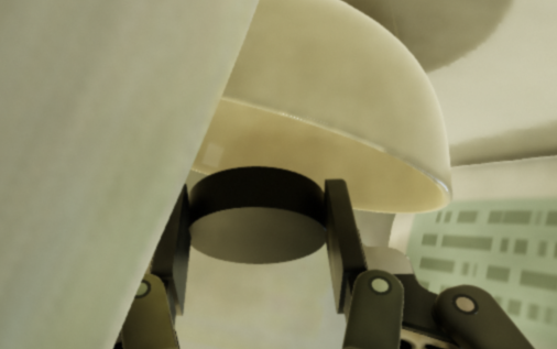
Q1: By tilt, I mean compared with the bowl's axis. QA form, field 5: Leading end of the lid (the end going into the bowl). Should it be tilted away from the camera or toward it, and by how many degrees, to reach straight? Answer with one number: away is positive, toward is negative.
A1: -23°
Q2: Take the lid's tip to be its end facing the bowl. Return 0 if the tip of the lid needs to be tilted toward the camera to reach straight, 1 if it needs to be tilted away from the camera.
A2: 0
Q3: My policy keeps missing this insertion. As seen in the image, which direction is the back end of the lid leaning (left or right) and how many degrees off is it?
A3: Right, 12 degrees
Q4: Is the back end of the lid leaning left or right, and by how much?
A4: Right, 12°
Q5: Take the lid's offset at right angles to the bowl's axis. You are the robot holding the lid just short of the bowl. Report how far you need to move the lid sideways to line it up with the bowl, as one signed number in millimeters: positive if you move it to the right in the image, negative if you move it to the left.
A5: -7.3 mm
